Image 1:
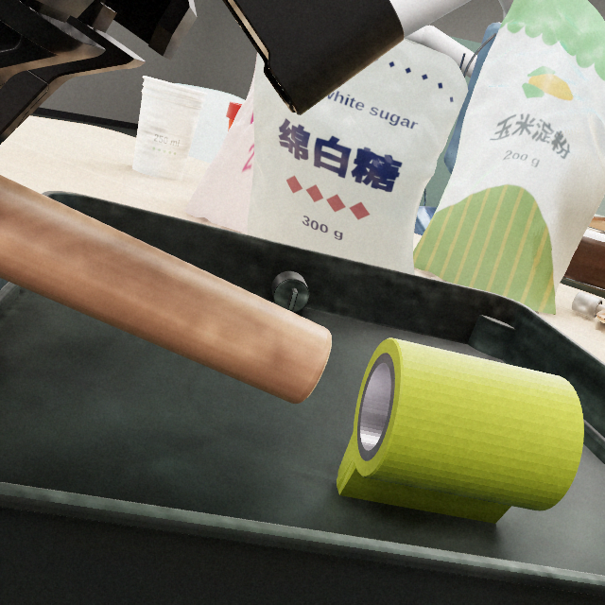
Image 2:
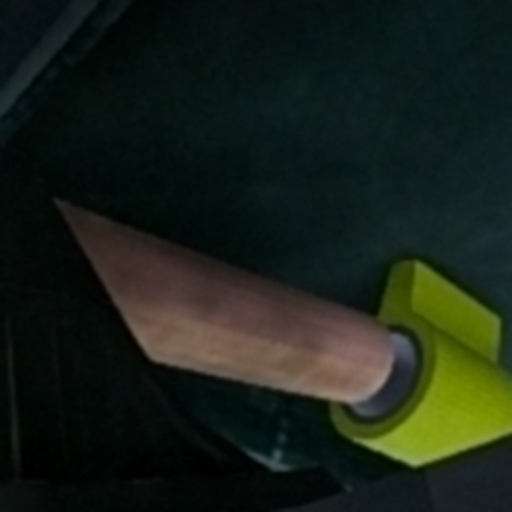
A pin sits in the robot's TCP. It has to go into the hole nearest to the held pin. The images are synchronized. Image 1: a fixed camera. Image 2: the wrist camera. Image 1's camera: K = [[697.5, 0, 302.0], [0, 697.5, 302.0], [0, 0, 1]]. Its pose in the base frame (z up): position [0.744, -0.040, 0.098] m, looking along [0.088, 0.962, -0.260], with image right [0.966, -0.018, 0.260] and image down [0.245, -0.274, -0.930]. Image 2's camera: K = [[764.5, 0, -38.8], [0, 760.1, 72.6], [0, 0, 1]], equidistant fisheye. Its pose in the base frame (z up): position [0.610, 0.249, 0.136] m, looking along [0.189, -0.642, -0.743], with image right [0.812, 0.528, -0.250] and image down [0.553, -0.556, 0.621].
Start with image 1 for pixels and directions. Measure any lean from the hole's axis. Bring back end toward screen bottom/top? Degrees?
Toward screen bottom, 12°
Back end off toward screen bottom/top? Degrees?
Toward screen top, 12°
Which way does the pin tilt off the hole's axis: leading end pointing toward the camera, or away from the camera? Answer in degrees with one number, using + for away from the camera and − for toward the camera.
3
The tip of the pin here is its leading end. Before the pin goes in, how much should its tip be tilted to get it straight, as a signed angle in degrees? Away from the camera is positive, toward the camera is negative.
-3°
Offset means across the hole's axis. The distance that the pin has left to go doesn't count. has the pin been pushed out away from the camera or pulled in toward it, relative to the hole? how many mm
pushed out away from the camera, 4.4 mm
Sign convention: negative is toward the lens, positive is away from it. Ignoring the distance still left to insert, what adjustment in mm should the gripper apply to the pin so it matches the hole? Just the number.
-4.4
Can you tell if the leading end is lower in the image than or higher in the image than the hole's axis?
higher
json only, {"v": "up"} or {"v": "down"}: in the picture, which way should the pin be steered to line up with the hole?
{"v": "down"}
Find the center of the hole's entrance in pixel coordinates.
(375, 406)
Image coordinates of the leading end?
(315, 368)
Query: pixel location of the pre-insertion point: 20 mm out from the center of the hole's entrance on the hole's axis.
(308, 392)
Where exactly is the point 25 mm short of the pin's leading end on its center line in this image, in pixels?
(238, 333)
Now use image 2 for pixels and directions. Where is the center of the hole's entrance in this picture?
(380, 374)
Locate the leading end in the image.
(360, 359)
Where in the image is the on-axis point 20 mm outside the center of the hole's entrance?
(338, 351)
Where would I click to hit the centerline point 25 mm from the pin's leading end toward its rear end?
(304, 344)
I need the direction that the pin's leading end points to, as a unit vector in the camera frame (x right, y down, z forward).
[0.87, 0.38, 0.31]
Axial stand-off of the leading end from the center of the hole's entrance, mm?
18.7 mm
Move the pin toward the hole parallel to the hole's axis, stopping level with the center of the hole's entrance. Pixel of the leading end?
(399, 380)
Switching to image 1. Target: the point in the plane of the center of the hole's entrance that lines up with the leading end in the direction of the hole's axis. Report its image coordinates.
(375, 381)
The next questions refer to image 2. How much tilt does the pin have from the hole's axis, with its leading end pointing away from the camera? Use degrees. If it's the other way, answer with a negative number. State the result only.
9
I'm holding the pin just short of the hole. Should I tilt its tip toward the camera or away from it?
Toward the camera.
